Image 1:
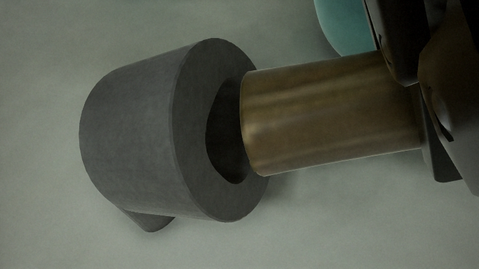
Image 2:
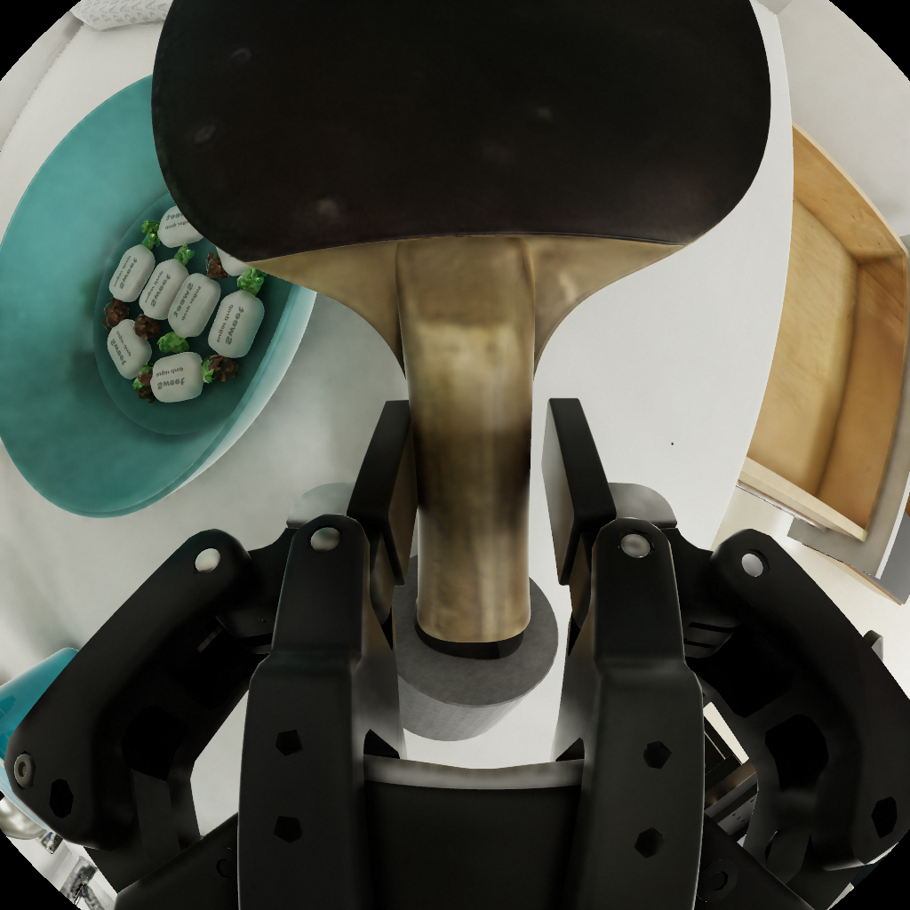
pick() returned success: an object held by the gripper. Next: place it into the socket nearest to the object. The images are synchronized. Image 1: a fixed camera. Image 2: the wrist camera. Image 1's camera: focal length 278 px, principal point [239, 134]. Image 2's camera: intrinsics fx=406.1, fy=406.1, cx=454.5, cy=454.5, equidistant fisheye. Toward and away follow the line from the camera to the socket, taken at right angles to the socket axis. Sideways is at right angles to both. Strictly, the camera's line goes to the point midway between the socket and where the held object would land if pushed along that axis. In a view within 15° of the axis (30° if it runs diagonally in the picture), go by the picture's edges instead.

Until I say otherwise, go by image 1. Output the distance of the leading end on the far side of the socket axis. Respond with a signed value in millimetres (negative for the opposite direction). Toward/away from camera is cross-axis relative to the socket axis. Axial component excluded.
-1

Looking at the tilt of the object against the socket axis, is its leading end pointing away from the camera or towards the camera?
Towards

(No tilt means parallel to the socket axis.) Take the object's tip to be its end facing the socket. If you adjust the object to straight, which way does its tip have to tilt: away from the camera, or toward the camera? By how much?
Away from the camera, 18 degrees

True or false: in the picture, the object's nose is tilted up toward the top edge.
False

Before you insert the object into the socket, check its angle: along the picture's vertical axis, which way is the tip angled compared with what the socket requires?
Down
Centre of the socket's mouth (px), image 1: [236, 129]
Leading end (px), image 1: [250, 123]
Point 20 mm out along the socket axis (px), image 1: [292, 123]
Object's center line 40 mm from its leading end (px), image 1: [385, 99]
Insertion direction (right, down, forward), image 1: [-0.85, 0.07, 0.53]
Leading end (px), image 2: [474, 612]
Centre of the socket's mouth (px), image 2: [470, 617]
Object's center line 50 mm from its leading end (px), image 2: [471, 462]
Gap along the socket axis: 6 mm
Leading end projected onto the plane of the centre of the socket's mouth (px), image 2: [469, 622]
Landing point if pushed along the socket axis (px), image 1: [234, 125]

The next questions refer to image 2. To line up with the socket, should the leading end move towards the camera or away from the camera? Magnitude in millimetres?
Away, 2 mm

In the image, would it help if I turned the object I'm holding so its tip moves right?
No

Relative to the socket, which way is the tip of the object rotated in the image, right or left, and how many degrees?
Right, 17 degrees
